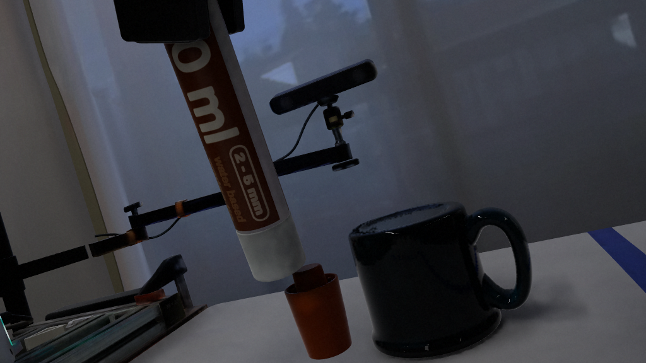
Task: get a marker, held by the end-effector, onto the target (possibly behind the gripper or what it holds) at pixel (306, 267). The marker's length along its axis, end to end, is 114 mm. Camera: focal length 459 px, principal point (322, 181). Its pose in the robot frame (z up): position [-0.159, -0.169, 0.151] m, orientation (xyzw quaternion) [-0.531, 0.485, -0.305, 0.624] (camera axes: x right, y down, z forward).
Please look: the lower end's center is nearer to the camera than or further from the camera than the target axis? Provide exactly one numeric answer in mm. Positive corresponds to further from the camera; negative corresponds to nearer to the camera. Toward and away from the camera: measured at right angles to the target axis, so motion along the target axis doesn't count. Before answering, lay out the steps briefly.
Lower end at (280, 266), target at (306, 267)
Gap along the axis ≈ 3.7 mm
Pushed straight on, it lands at (283, 277)
Its miss has a component of 2.5 px nearer to the camera
Scale that way ≈ 0.64 px/mm
Offset = 2.5 / 0.64 = 3.9 mm
=> -3.9

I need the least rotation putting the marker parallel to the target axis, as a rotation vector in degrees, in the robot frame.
[-4, 14, 0]

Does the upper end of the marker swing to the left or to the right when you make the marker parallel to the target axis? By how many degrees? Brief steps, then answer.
Lower end at (280, 266)
50 mm back along its center line: (224, 115)
If it were straight, that would be at (234, 114)
The difference has a component of 8.2 px to the left
At about 3.39 px/mm, that's 8.2 / 3.39 = 2.4 mm
Its upper end leans asin(2.4 / 50) = 3° that way, so its lower end points to the right
=> right, 3°

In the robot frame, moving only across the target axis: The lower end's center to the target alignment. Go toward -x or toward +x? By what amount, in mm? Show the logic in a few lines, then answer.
Move to the right ≈ 7.9 mm, along [0.47, -0.88, 0.00]
Move further from the camera ≈ 4.0 mm, along [0.88, 0.47, 0.00]
x: 7.9 × 0.47 + 4.0 × 0.88 = 7.2 mm
=> +x, 7.2 mm

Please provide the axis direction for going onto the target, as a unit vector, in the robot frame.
[0.00, 0.00, -1.00]

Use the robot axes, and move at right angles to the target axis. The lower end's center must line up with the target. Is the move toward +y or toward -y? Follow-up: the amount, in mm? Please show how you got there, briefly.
Move to the right ≈ 7.9 mm, along [0.47, -0.88, 0.00]
Move further from the camera ≈ 4.0 mm, along [0.88, 0.47, 0.00]
y: 7.9 × -0.88 + 4.0 × 0.47 = -5.1 mm
=> -y, 5.1 mm

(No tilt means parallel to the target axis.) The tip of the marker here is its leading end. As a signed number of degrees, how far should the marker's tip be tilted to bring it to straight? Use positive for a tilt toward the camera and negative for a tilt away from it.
+15°

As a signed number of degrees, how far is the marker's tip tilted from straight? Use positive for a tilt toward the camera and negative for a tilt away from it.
-15°
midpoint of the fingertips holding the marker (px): (188, 37)
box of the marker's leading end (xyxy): [253, 252, 306, 282]
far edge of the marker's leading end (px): (277, 255)
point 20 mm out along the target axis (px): (288, 209)
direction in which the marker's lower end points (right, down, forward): [0.29, 0.91, 0.29]
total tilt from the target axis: 15°
